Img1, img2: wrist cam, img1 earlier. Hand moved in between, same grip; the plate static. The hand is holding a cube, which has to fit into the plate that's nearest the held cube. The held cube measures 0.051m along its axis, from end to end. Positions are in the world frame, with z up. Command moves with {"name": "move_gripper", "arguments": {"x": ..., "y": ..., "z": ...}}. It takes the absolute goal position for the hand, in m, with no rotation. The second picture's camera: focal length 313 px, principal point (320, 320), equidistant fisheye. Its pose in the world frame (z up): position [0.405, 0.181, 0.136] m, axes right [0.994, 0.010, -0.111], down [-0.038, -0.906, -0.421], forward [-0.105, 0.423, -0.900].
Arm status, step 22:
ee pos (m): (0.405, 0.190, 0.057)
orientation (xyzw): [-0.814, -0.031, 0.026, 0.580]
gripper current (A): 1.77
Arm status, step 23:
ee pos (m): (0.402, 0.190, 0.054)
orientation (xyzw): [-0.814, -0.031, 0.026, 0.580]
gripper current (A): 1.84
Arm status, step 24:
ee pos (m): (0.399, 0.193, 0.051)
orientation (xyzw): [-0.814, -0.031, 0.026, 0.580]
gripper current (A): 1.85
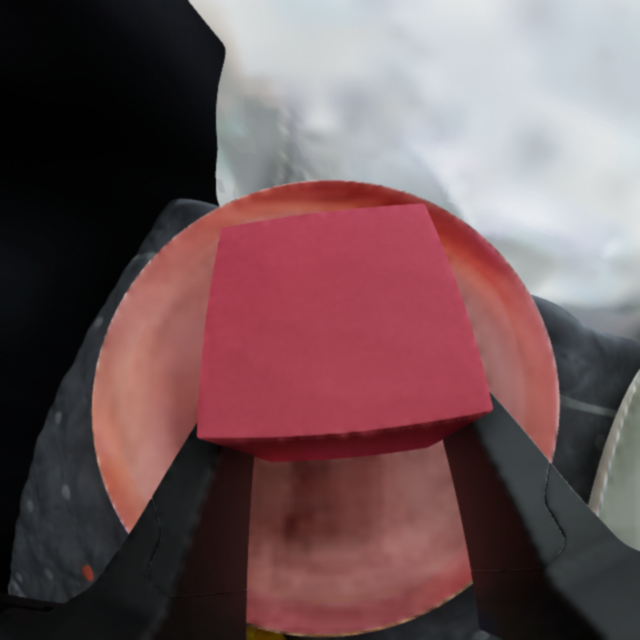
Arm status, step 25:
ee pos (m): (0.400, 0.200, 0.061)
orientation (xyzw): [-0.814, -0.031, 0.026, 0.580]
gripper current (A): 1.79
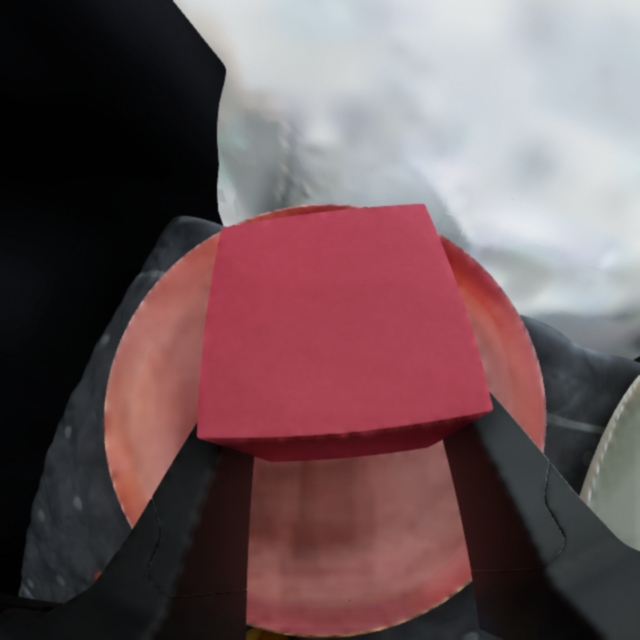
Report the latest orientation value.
[-0.814, -0.031, 0.026, 0.580]
